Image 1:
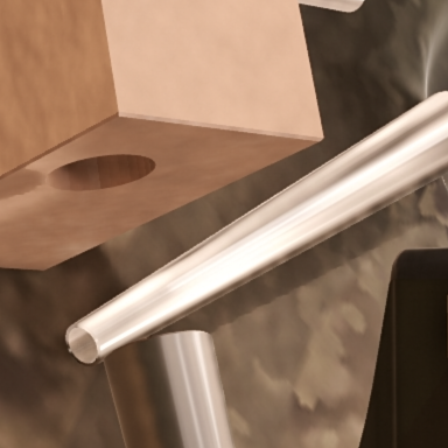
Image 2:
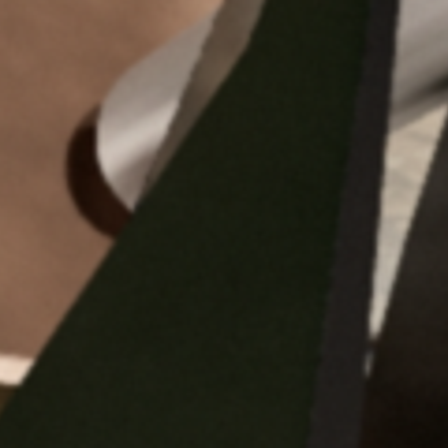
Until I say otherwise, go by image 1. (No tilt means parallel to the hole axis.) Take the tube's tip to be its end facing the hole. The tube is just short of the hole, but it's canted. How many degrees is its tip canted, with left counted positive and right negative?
+4°

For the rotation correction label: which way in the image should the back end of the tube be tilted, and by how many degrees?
Left, 4°

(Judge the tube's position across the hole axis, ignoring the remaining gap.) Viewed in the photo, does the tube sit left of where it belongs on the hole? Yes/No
No

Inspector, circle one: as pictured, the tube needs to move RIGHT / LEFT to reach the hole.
Left
